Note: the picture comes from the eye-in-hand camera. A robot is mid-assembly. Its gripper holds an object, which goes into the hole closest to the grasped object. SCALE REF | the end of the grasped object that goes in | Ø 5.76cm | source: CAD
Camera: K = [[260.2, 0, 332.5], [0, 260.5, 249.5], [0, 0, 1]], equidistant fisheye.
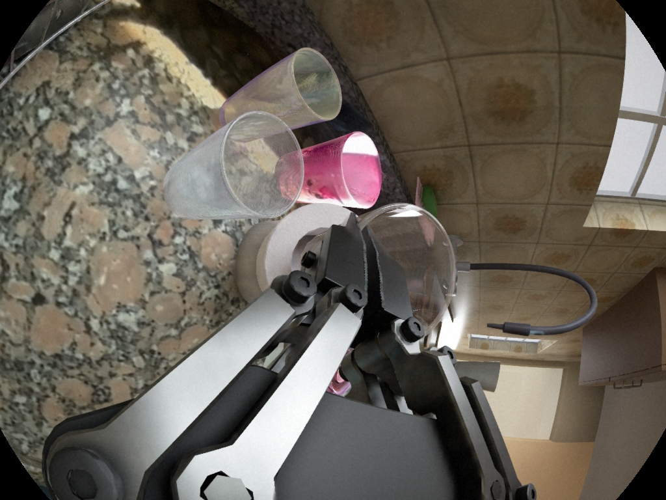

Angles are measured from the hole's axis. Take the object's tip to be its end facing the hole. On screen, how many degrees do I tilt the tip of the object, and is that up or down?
6°, down
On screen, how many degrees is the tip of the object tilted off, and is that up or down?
6°, up
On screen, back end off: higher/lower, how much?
Lower, 6°
